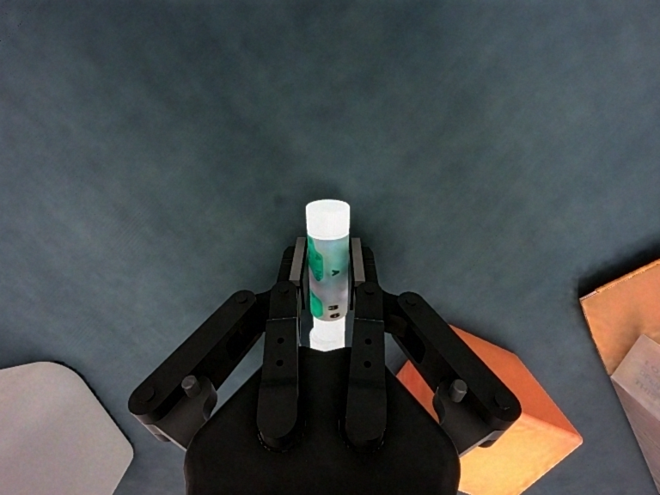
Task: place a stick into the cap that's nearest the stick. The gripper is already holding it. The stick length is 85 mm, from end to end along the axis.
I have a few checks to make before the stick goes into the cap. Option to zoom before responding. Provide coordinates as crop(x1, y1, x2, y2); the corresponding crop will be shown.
crop(230, 200, 410, 380)
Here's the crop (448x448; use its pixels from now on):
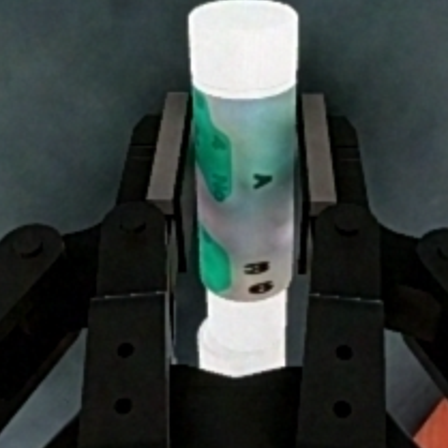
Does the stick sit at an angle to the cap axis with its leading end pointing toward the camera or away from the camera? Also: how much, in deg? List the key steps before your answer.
Leading end at (247, 323)
50 mm back along its center line: (244, 156)
If it were straight, that would be at (240, 151)
The difference has a component of 5.5 px toward the camera
At about 1.78 px/mm, that's 5.5 / 1.78 = 3.1 mm
Its rear end leans asin(3.1 / 50) = 4° that way, so its leading end points away from the camera
So: away, 4 degrees
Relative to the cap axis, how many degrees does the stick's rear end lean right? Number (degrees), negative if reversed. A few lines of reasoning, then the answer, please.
Leading end at (247, 323)
50 mm back along its center line: (244, 156)
If it were straight, that would be at (240, 151)
The difference has a component of 4.4 px right
At about 4.24 px/mm, that's 4.4 / 4.24 = 1.0 mm
Its rear end leans asin(1.0 / 50) = 1° that way, so its leading end points left
So: 1
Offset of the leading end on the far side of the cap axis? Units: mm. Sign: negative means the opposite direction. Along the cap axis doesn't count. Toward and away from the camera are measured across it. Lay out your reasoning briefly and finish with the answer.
Leading end at (247, 323), cap at (241, 332)
Gap along the axis ≈ 6.5 mm
Pushed straight in, it lands at (247, 343)
Its miss has a component of 11.7 px toward the camera
Scale that way ≈ 2.42 px/mm
Offset = 11.7 / 2.42 = 4.8 mm
So: -4.8
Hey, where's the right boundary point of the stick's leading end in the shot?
(285, 322)
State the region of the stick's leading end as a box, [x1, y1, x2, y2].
[208, 298, 285, 351]
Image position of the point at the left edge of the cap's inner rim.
(203, 334)
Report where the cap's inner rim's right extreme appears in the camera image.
(278, 330)
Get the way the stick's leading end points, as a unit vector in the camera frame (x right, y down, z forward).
[0.01, 0.90, 0.43]
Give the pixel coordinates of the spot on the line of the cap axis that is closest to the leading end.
(240, 312)
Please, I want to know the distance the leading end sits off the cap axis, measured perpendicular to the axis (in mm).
5.1 mm
